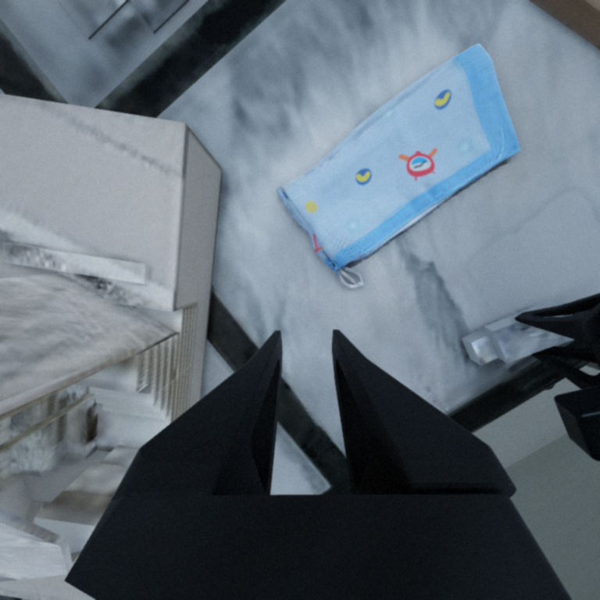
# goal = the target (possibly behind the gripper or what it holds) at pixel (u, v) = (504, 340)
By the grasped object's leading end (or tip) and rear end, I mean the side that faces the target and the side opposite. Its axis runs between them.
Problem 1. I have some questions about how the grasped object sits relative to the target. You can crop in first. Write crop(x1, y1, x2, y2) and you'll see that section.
crop(420, 230, 590, 400)
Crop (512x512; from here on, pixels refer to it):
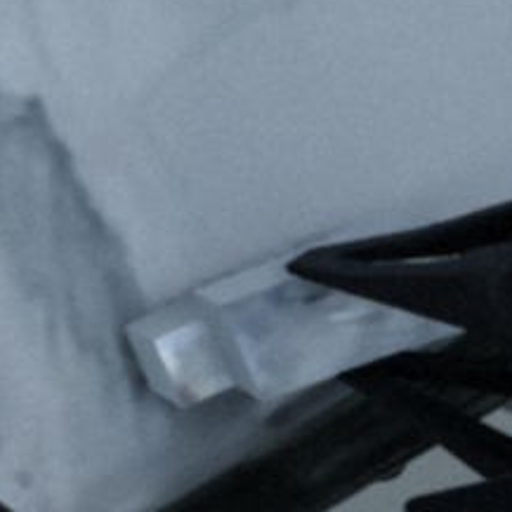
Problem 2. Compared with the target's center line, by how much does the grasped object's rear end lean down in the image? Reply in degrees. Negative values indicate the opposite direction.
+5
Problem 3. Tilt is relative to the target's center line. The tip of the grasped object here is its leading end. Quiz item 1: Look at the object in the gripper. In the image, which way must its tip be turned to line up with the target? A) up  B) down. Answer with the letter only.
B
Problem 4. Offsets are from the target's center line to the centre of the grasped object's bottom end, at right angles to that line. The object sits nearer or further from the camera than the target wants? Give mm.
Further, 7.3 mm.
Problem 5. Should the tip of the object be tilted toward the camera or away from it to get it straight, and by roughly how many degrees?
Toward the camera, 5°
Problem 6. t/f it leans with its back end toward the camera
true
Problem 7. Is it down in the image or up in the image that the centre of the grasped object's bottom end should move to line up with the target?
down
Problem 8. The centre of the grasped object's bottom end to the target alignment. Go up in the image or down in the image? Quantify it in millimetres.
20.6 mm down
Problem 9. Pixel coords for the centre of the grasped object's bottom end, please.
(309, 300)
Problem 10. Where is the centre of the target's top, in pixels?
(255, 334)
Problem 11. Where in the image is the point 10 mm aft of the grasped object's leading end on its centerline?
(331, 308)
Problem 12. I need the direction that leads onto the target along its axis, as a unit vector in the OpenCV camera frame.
[0.02, -0.15, 0.99]
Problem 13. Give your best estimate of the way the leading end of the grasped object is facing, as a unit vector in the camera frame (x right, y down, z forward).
[0.13, -0.20, 0.97]
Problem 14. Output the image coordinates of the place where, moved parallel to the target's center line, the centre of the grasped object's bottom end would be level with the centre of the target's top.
(292, 295)
